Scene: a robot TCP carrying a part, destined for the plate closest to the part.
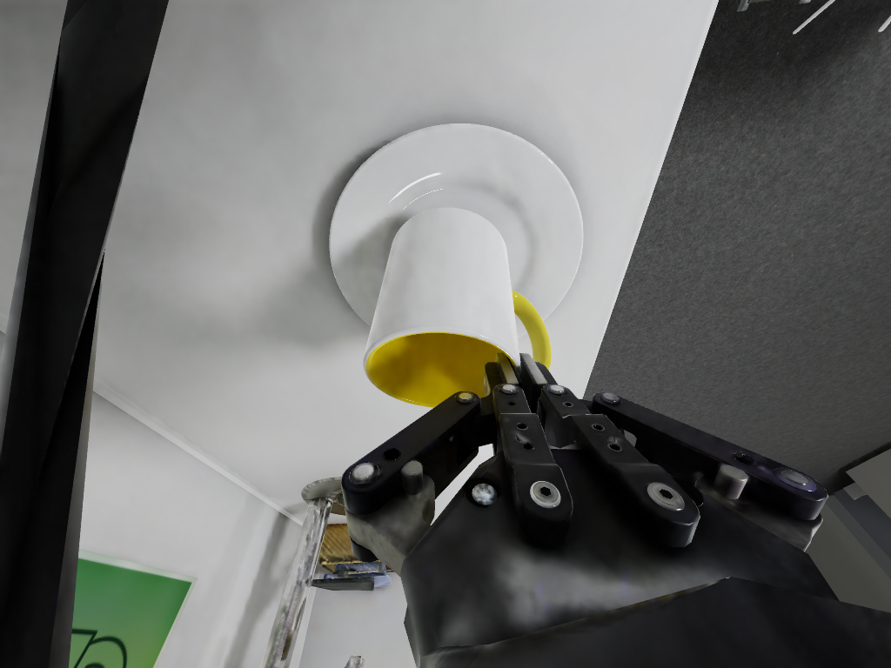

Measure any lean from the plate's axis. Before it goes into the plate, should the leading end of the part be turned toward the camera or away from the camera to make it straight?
away
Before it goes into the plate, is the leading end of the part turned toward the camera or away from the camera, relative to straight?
toward
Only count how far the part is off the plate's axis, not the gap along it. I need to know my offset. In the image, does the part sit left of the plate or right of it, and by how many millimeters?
Left of it, 4.9 mm
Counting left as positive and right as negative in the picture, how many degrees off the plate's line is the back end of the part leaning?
4°
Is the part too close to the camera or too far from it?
Too close
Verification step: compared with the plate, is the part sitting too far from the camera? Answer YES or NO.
NO
